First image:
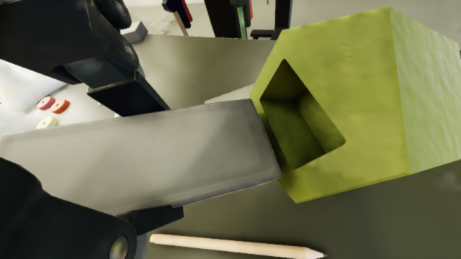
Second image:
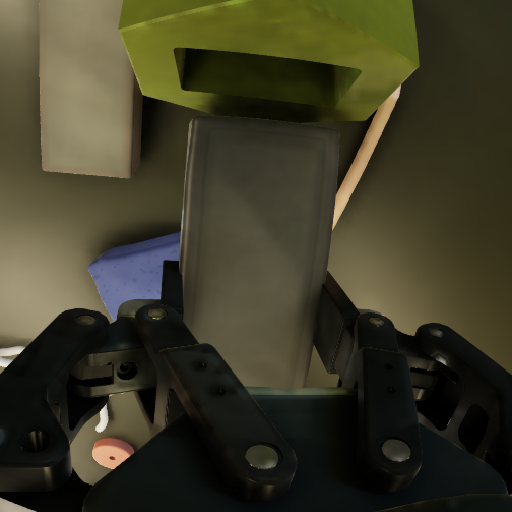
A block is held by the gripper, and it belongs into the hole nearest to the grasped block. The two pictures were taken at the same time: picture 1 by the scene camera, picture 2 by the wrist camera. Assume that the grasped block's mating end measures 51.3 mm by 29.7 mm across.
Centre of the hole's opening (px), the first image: (288, 113)
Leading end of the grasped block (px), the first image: (260, 141)
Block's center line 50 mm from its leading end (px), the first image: (180, 157)
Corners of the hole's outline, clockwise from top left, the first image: (284, 57), (347, 142), (291, 172), (258, 99)
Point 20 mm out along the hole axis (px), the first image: (255, 113)
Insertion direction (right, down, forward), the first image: [0.93, -0.03, 0.37]
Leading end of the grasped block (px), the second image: (261, 122)
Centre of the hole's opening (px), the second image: (263, 79)
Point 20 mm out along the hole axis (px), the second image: (259, 140)
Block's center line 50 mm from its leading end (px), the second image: (248, 261)
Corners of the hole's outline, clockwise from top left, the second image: (172, 46), (363, 69), (334, 108), (179, 90)
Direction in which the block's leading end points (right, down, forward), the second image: [0.07, -0.98, -0.17]
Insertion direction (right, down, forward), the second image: [0.12, -0.99, 0.06]
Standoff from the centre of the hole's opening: 5.4 mm
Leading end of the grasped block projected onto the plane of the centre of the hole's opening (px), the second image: (262, 108)
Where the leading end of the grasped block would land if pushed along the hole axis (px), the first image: (267, 140)

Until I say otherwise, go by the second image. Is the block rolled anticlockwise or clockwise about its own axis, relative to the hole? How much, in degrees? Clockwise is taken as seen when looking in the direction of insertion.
Clockwise, 5.8°

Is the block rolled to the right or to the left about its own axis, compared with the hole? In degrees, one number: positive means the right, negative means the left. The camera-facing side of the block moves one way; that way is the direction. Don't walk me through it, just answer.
5.8

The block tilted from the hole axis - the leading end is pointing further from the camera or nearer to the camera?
Nearer

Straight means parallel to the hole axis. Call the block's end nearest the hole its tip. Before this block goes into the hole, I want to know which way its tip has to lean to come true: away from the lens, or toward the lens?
Away from the lens

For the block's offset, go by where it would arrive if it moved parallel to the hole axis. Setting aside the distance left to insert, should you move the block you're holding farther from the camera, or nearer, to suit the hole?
Nearer

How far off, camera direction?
25.1 mm too far from the camera.

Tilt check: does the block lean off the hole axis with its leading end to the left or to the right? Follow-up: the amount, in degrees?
Right, 0.1°

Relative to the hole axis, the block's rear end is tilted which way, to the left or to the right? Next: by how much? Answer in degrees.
Left, 0.1°
